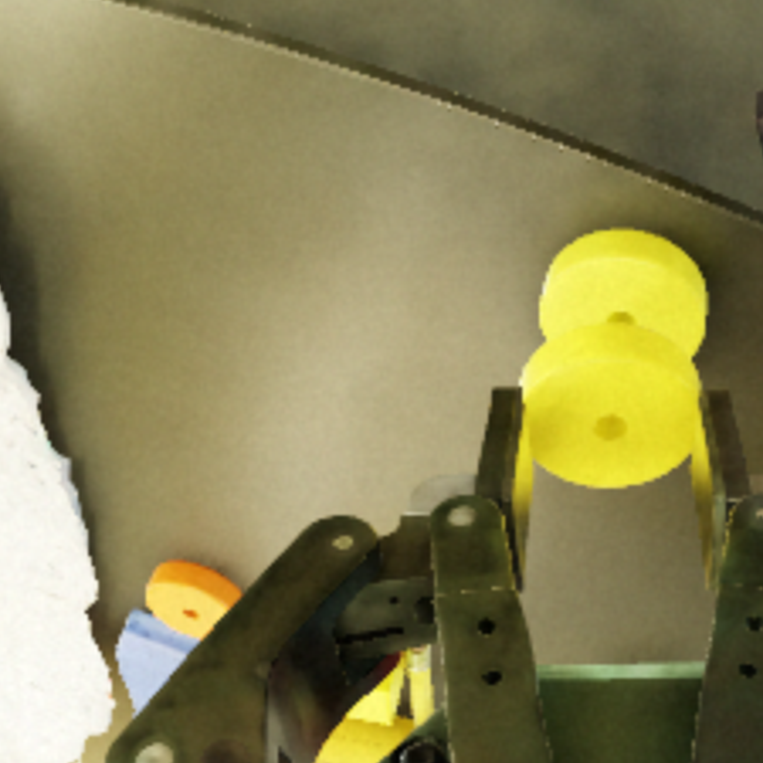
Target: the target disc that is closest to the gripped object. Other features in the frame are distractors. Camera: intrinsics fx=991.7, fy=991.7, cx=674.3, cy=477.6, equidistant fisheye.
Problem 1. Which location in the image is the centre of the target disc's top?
x=621, y=324

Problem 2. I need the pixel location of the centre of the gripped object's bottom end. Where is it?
x=609, y=389

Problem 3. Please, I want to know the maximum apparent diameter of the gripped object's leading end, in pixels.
180 px

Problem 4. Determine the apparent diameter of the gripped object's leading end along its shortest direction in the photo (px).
132 px

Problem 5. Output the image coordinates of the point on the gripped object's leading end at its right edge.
x=698, y=395

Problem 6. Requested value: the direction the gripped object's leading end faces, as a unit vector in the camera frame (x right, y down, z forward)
[-0.07, -0.74, 0.67]

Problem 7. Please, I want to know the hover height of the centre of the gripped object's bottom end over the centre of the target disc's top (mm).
20.8 mm

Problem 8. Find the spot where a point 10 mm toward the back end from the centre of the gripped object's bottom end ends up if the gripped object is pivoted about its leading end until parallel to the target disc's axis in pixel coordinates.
x=604, y=425

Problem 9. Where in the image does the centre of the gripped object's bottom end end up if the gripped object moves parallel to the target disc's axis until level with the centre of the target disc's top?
x=619, y=323

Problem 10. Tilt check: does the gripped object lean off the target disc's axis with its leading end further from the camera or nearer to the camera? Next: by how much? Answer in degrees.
Further, 2°

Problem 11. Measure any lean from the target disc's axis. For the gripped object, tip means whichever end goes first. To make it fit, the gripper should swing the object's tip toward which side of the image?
Right
